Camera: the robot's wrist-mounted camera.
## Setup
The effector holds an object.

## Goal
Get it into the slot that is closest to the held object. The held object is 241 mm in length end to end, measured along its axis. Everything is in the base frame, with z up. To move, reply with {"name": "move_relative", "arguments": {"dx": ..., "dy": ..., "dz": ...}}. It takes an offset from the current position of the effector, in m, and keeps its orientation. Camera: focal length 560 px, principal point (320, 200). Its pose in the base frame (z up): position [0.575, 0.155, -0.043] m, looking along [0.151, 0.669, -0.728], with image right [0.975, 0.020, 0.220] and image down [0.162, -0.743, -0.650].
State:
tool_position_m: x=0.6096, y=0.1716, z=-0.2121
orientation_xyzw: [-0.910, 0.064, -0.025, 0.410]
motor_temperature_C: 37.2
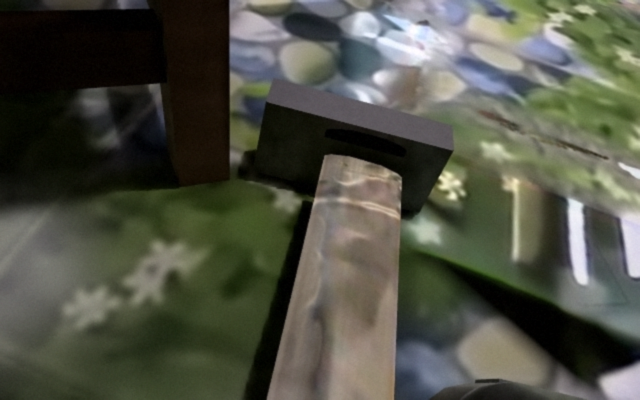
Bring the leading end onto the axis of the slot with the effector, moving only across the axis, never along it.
{"name": "move_relative", "arguments": {"dx": -0.0022, "dy": 0.0002, "dz": 0.0128}}
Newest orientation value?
[-0.910, 0.064, -0.025, 0.410]
